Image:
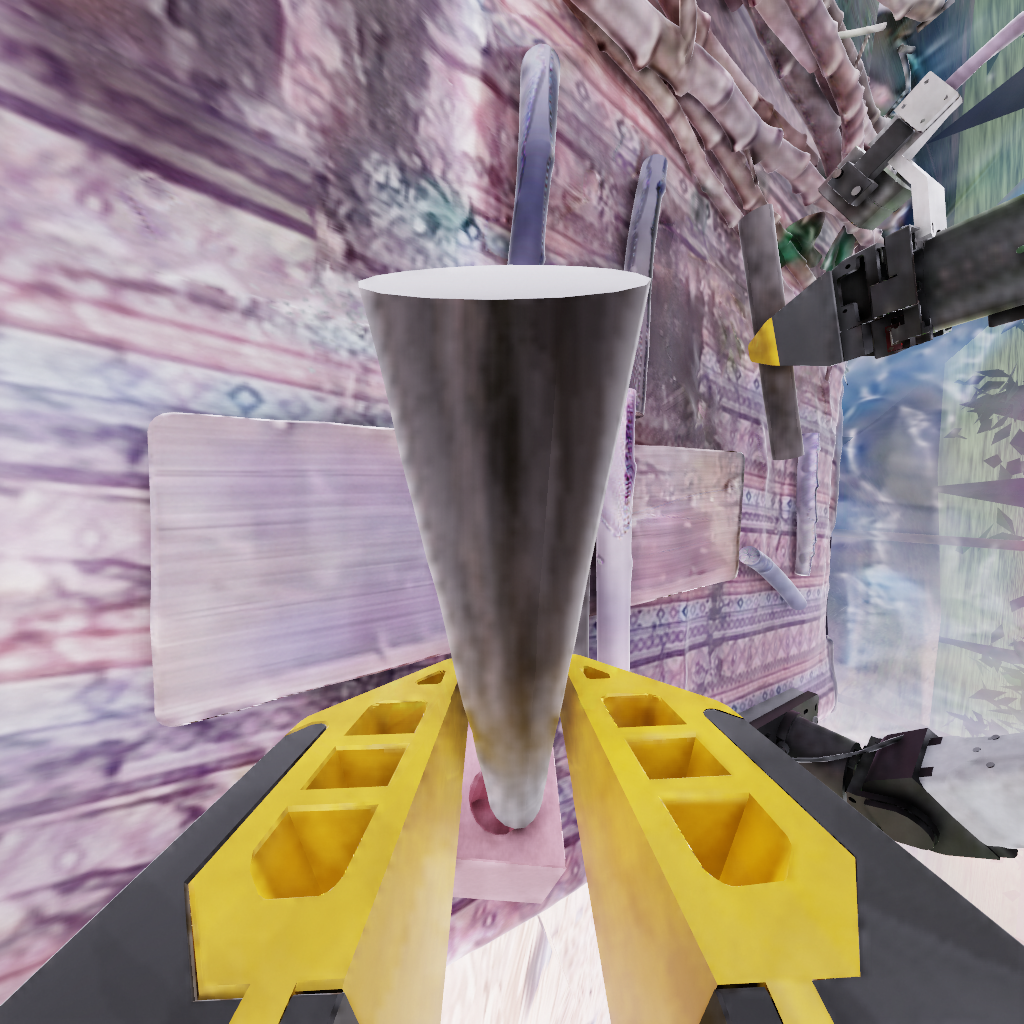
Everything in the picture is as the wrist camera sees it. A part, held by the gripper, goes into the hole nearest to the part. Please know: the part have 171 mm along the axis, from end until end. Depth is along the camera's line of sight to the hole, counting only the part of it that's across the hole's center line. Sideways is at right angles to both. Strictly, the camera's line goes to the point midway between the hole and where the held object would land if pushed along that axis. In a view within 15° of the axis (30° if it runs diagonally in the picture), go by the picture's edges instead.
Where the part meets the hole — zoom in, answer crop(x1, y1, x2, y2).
crop(370, 560, 660, 850)
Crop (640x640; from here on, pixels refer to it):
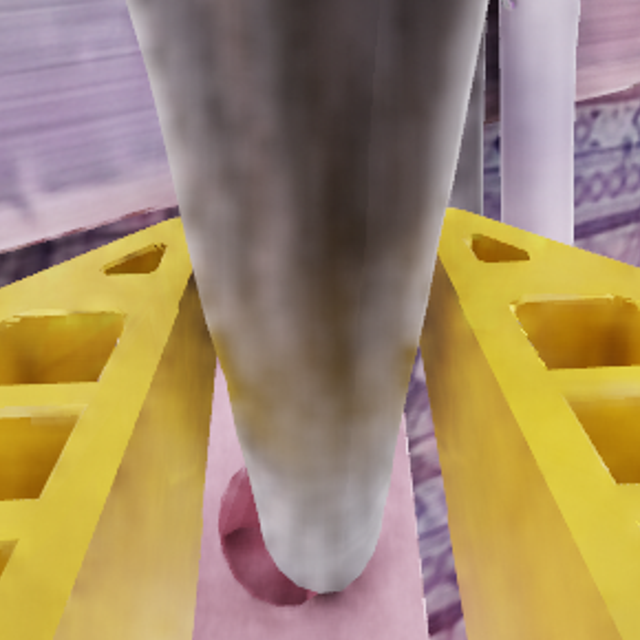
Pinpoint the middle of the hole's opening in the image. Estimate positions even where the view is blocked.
(281, 523)
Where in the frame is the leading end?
(321, 511)
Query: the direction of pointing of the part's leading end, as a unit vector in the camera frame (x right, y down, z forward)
[0.01, 0.77, 0.64]
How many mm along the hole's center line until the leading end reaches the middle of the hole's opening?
5.8 mm
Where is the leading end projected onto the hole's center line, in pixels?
(288, 507)
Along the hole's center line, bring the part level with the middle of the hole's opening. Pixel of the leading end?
(314, 527)
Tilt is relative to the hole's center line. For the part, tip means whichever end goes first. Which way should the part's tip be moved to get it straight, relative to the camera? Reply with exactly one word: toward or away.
toward
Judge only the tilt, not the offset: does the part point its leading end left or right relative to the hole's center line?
Right
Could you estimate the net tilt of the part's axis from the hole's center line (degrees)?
19°
